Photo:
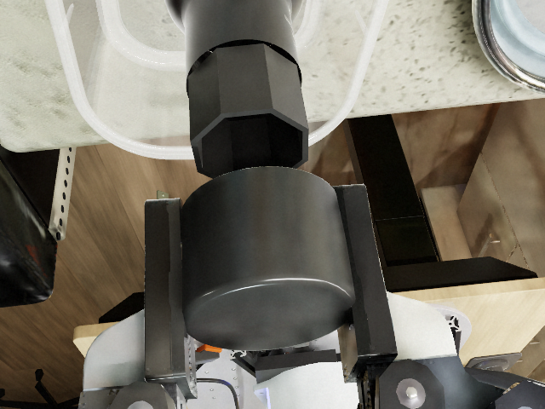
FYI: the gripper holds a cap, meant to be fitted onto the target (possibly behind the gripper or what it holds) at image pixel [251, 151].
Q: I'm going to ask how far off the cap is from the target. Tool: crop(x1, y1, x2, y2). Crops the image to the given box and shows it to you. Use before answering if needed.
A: crop(150, 20, 490, 360)
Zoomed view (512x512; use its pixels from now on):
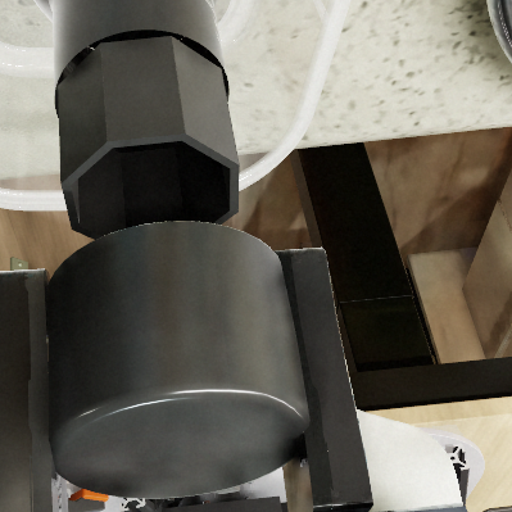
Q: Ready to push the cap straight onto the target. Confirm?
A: Yes. It's lined up and straight, so guide it straight on.
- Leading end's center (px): (165, 292)
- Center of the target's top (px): (152, 198)
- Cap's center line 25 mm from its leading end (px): (181, 455)
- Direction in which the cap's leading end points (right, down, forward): [-0.09, -0.82, 0.56]
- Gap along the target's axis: 17.9 mm
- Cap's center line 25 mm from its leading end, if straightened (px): (183, 454)
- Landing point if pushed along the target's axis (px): (155, 198)
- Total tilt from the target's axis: 1°
